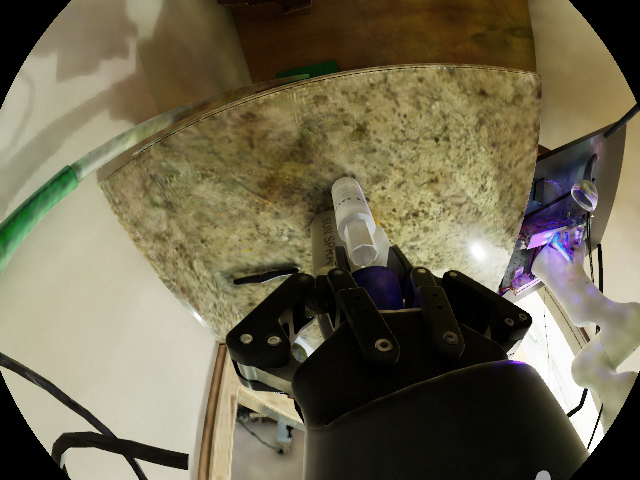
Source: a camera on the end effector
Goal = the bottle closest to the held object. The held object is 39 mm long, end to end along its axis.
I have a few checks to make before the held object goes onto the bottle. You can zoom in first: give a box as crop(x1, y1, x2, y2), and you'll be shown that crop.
crop(320, 190, 430, 300)
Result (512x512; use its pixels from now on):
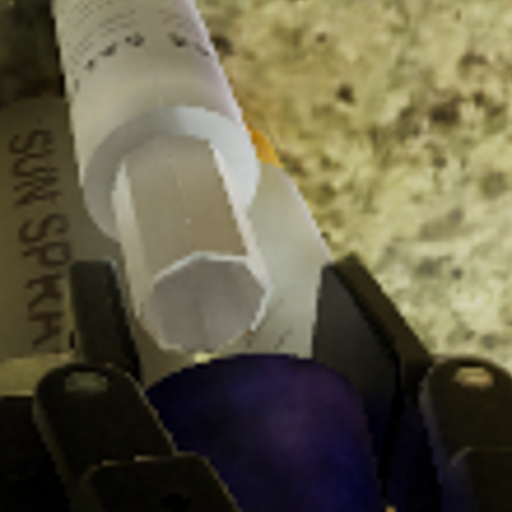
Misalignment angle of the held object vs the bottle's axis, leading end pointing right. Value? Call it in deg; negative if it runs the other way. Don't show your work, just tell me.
4
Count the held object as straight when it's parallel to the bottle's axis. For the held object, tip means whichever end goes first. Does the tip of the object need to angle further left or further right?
Further left
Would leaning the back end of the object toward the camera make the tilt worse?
No
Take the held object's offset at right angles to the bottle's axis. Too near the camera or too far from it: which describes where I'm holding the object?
Too near the camera.
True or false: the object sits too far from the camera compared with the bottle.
False
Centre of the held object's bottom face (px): (239, 432)
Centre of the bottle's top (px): (204, 305)
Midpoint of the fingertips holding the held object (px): (212, 314)
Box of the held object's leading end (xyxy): [114, 351, 362, 501]
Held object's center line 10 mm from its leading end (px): (248, 492)
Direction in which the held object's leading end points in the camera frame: [0.02, -0.68, 0.73]
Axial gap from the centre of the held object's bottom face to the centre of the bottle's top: 37.7 mm
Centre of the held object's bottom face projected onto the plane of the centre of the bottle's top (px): (195, 262)
